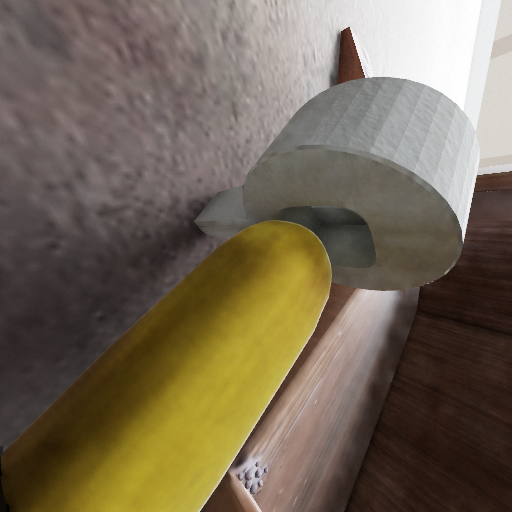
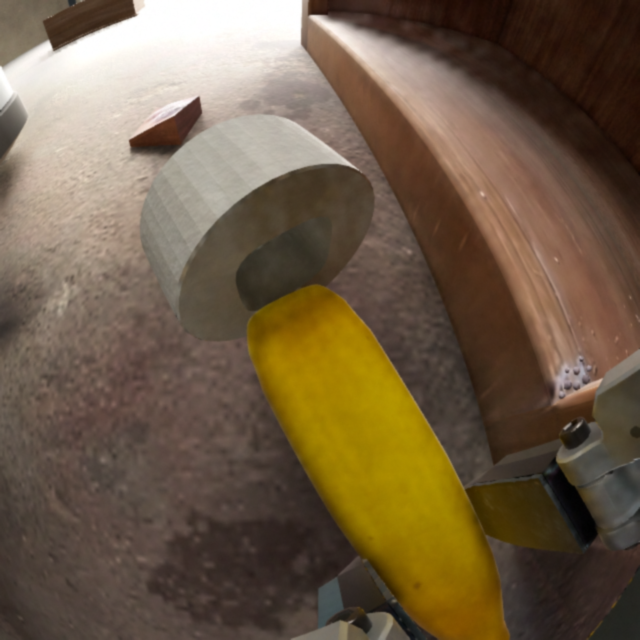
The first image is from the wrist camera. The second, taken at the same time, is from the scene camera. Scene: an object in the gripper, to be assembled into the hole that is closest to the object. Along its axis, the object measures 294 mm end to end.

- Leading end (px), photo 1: (298,246)
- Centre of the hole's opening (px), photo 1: (322,239)
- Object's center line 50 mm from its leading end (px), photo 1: (177,389)
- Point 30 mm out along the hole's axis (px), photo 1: (283,316)
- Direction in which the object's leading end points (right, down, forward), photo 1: [0.64, -0.70, 0.31]
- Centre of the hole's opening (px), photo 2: (287,267)
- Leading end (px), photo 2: (283,308)
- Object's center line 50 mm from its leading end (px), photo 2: (374,468)
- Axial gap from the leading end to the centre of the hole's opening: 9.2 mm
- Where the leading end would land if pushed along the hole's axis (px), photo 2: (265,284)
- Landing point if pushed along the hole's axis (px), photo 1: (309,224)
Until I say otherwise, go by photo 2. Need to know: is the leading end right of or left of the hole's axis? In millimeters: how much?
Left, 7.9 mm
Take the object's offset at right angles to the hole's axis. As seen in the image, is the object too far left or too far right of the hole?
Too far left
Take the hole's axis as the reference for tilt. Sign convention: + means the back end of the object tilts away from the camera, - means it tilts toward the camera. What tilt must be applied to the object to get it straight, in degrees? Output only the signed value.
-5
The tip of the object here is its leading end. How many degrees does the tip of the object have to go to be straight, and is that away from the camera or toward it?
5°, away from the camera
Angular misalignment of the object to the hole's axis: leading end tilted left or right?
Right
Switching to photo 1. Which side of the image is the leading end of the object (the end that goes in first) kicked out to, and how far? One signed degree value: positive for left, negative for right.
-10°
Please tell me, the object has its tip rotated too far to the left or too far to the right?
Too far to the right.
